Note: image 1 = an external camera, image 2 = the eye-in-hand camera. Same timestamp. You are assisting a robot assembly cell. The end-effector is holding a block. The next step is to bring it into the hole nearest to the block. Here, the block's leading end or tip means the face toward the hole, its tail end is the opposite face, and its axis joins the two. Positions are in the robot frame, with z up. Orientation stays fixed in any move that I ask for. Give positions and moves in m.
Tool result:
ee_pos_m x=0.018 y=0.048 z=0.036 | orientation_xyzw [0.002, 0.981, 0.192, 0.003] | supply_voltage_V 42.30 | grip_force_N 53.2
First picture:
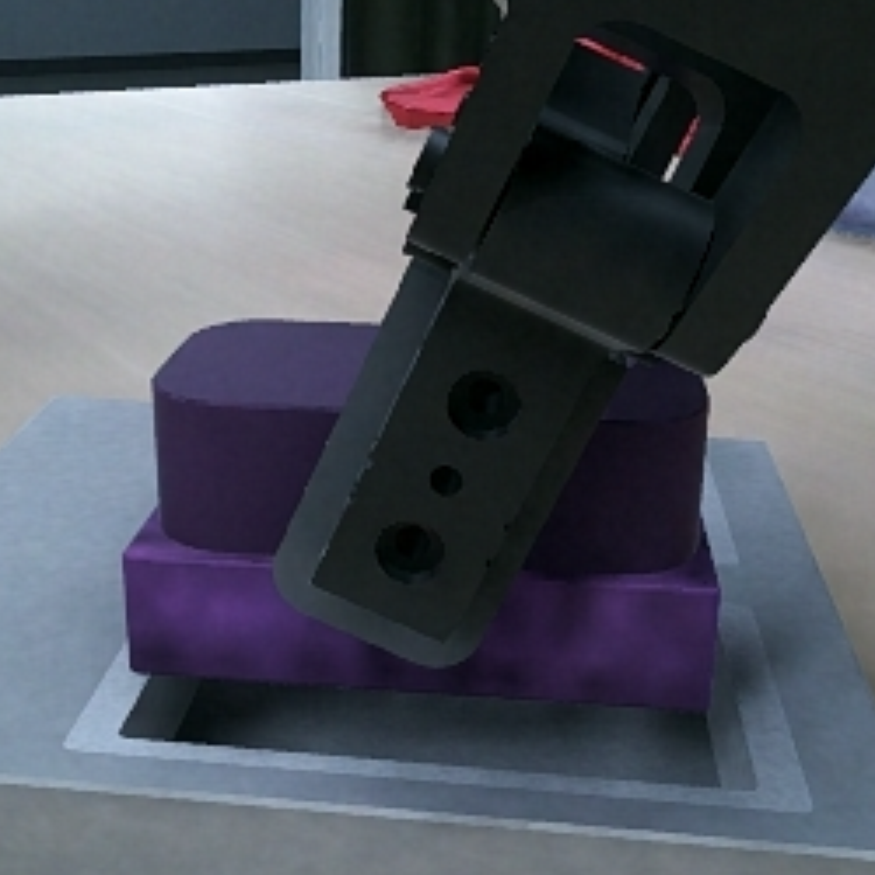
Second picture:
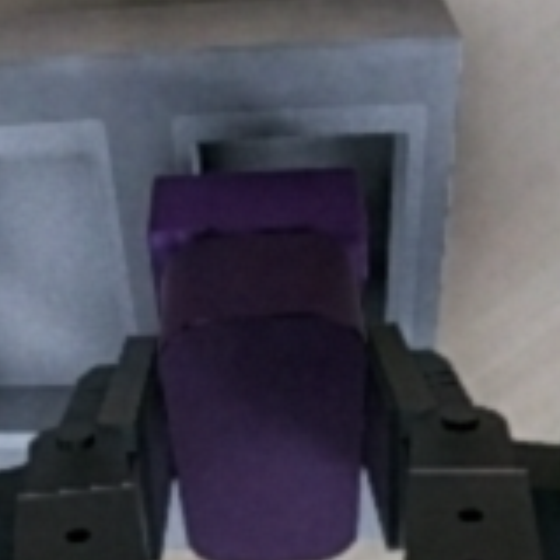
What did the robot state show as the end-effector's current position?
x=0.018 y=0.048 z=0.036
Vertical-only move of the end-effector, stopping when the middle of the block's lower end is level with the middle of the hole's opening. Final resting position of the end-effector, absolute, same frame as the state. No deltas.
x=0.018 y=0.048 z=0.034
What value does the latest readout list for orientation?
[0.002, 0.981, 0.192, 0.003]
